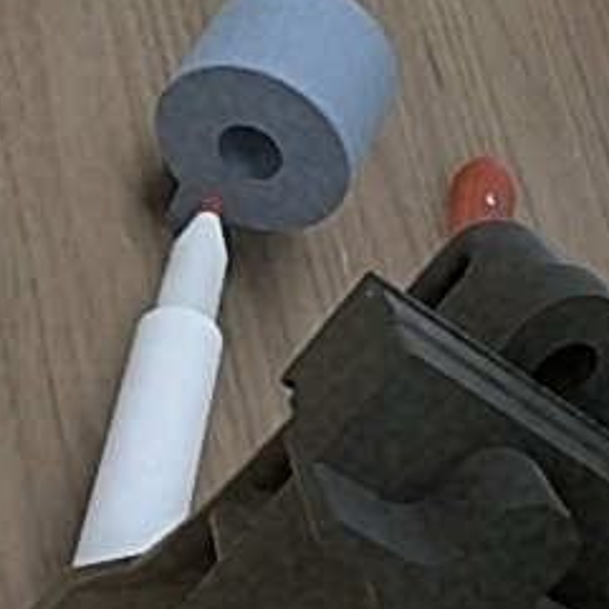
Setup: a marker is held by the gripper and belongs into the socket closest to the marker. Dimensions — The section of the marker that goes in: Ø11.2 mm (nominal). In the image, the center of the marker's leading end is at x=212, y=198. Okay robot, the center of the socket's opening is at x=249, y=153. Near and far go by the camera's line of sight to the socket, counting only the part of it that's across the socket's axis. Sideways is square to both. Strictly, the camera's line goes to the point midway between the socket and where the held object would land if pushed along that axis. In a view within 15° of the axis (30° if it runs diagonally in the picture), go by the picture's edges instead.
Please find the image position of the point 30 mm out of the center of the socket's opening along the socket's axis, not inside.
x=194, y=247
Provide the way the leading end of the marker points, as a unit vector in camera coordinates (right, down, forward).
[0.15, -0.71, 0.68]
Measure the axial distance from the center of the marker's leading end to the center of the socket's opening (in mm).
13.2 mm
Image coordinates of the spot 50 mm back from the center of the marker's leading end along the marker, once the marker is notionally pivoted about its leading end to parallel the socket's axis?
x=107, y=375
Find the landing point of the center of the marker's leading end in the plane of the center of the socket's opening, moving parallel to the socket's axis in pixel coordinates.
x=236, y=159
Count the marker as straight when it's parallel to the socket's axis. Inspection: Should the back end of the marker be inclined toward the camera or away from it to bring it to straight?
The back end should be inclined 7° away from the camera.
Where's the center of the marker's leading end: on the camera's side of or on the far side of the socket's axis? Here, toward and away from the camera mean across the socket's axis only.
Far side
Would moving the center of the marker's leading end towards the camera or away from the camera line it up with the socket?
Towards
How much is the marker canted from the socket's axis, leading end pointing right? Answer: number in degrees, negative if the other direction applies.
-12
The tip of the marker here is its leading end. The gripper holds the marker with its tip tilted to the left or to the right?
The tip is tilted to the left.
